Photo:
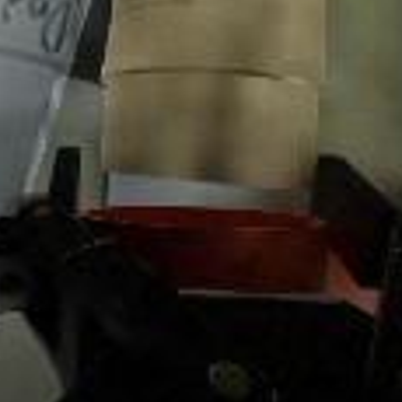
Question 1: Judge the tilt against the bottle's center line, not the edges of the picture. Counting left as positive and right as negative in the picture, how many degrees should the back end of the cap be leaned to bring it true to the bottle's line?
4°
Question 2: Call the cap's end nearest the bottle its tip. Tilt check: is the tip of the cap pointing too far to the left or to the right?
left
